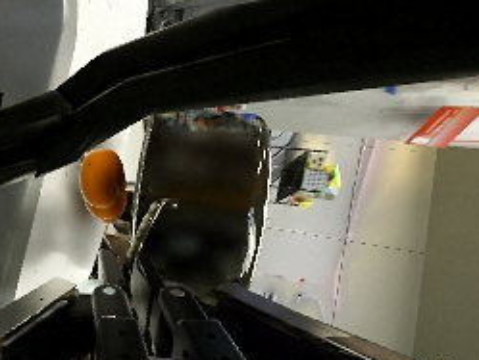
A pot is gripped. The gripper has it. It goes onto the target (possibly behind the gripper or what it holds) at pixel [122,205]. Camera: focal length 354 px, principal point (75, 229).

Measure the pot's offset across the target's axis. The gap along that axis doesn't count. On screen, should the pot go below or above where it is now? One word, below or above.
below
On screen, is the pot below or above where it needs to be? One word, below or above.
above
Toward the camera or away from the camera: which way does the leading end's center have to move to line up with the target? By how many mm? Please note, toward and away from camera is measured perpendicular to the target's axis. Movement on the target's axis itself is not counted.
Unclear from this view: somewhere between 19.0 mm toward and 8.0 mm away. I'd look again from closer, or from another side.
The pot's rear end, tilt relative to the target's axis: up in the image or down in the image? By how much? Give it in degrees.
up, 3 degrees
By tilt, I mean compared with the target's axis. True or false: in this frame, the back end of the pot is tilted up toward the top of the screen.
True
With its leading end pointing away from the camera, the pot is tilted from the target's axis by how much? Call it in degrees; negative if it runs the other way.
1
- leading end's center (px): (149, 205)
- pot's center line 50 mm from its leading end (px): (231, 214)
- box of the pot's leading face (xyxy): [127, 100, 165, 305]
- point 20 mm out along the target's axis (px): (152, 210)
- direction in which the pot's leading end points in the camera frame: [-0.94, -0.13, 0.32]
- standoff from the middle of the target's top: 17.4 mm
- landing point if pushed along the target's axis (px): (123, 201)
